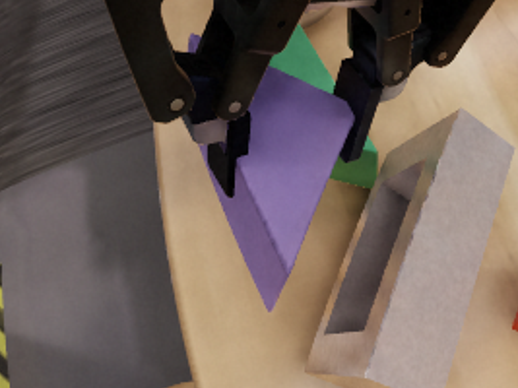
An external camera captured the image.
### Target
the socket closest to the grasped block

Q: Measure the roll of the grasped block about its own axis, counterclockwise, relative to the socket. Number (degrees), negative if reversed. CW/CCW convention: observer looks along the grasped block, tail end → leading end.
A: 11
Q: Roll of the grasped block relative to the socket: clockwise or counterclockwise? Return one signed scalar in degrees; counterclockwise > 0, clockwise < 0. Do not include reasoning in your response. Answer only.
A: 11
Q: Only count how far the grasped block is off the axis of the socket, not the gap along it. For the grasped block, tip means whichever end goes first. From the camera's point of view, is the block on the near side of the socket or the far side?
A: The near side.
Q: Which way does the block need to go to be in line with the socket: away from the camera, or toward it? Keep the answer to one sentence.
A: It needs to go away from the camera.
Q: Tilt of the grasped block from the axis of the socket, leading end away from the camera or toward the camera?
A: Toward
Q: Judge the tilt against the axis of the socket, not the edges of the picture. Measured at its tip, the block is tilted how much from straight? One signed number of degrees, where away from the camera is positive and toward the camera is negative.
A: -11°
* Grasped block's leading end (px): (314, 207)
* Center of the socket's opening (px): (373, 246)
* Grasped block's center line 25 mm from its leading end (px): (253, 180)
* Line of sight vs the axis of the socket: 70°
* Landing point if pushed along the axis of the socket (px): (384, 246)
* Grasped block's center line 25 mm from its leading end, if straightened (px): (256, 174)
